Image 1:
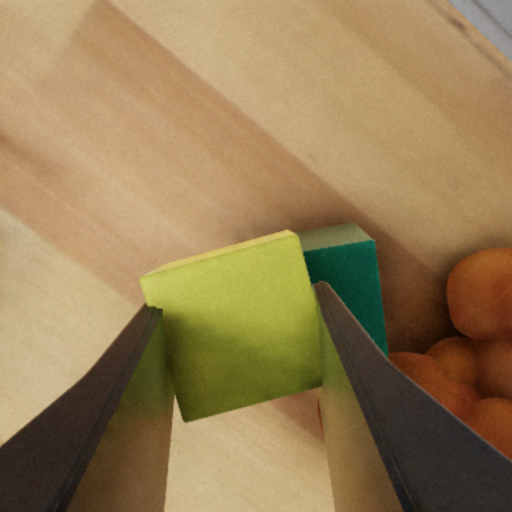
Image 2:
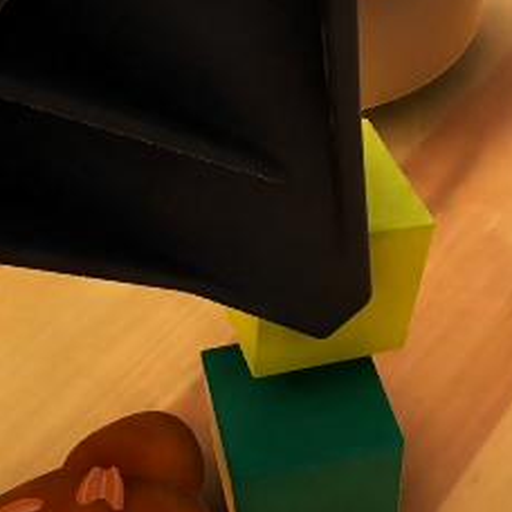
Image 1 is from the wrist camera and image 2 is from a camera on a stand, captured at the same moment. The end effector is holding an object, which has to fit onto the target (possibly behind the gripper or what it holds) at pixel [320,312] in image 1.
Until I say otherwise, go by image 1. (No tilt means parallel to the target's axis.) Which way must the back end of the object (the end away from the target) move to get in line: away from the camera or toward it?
Away from the camera
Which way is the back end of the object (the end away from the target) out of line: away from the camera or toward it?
Toward it
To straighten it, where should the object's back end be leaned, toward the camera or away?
It should be leaned away from the camera.
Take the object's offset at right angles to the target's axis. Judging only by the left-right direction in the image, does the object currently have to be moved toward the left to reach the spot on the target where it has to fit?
No
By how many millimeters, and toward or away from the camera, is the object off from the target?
4.8 mm toward the camera.
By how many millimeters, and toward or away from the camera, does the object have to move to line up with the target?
4.8 mm away from the camera.
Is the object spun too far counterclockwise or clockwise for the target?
Counterclockwise
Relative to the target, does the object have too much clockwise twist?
No.
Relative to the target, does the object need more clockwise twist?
Yes.
